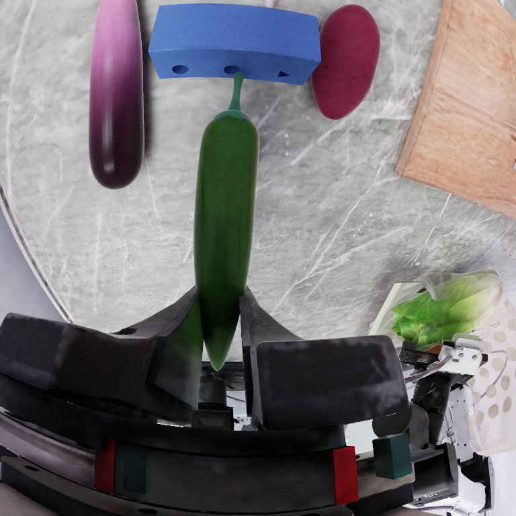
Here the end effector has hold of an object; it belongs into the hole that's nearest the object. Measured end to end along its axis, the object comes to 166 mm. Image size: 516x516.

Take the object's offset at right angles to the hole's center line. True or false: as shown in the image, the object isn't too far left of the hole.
True
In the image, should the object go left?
Yes
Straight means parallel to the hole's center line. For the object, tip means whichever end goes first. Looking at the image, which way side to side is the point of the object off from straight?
Right
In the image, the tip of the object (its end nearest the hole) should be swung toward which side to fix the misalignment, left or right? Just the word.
left
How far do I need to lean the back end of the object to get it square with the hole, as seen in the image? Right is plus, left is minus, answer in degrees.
3°
